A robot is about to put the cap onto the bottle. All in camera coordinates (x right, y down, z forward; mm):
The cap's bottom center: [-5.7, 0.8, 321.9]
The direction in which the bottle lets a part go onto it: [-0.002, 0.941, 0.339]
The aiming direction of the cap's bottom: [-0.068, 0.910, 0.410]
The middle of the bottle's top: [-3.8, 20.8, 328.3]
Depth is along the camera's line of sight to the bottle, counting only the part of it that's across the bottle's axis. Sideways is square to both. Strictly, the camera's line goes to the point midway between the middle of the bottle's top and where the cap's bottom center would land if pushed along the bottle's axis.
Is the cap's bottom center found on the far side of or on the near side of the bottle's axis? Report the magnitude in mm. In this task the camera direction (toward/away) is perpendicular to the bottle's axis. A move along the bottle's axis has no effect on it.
1 mm to the far side

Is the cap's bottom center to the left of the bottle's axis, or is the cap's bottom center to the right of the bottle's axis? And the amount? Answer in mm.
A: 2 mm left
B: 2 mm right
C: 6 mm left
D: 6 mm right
A

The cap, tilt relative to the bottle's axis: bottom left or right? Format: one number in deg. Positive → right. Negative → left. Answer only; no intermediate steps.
-4

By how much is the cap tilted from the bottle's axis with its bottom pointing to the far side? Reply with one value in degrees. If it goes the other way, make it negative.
5
